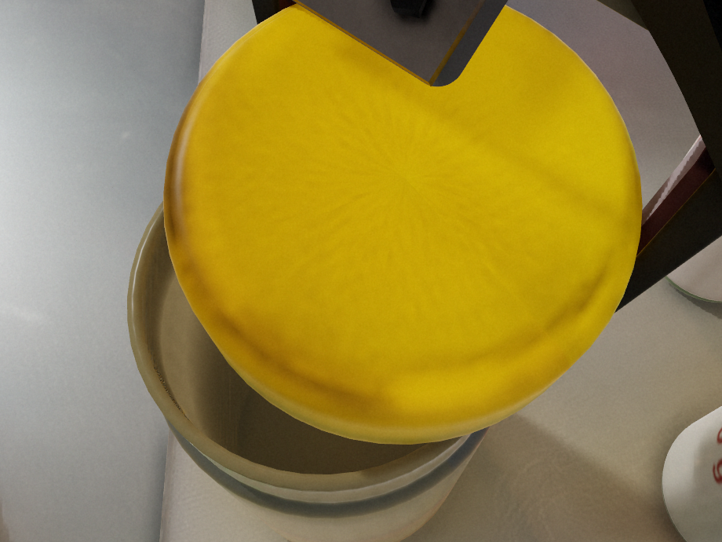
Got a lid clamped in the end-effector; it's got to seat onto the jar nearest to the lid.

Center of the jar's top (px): [325, 289]
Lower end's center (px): [398, 232]
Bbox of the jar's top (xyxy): [126, 119, 519, 488]
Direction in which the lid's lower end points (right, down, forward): [-0.03, 0.30, 0.95]
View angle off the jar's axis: 21°
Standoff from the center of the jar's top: 5 mm
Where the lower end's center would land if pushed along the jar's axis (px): [398, 241]
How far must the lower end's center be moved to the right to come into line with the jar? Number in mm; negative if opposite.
-16
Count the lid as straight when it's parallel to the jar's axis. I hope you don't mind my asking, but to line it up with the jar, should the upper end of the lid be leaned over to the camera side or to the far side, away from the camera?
Far side
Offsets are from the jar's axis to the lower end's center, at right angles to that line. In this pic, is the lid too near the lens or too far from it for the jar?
Too far
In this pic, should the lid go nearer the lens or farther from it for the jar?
Nearer
